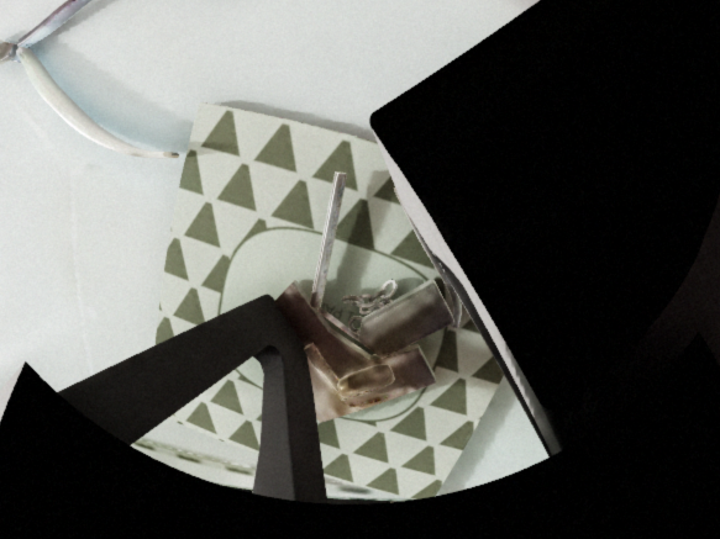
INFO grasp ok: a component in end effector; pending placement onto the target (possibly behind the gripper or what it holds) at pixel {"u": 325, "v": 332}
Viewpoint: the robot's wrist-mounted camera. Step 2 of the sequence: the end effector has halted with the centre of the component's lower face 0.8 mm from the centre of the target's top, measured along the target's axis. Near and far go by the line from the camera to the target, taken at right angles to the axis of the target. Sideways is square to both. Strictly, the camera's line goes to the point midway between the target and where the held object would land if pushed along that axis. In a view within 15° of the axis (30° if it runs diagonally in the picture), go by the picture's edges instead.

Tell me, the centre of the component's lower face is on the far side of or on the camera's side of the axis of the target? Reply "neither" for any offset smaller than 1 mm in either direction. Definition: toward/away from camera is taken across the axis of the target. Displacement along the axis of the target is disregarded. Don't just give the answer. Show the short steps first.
Leading end at [358, 315], target at [325, 332]
Gap along the axis ≈ 0.8 mm
Pushed straight on, it lands at [358, 314]
Its miss has a component of 28.9 px towards the camera
Scale that way ≈ 3.78 px/mm
Offset = 28.9 / 3.78 = 7.6 mm
So: Camera's side
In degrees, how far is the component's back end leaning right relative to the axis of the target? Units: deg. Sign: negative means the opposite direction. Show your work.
Leading end at [358, 315]
10 mm back along its center line: [353, 332]
If it were straight, that would be at [353, 331]
The difference has a component of 0.3 px right
At about 4.66 px/mm, that's 0.3 / 4.66 = 0.1 mm
Its back end leans asin(0.1 / 10) = 1° that way, so its leading end points left
So: 1
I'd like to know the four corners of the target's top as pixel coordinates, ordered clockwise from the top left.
[197, 94], [575, 209], [431, 507], [149, 410]
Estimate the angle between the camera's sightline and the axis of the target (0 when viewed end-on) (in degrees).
25°
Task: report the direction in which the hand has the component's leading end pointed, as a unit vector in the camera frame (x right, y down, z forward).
[0.12, -0.26, 0.96]
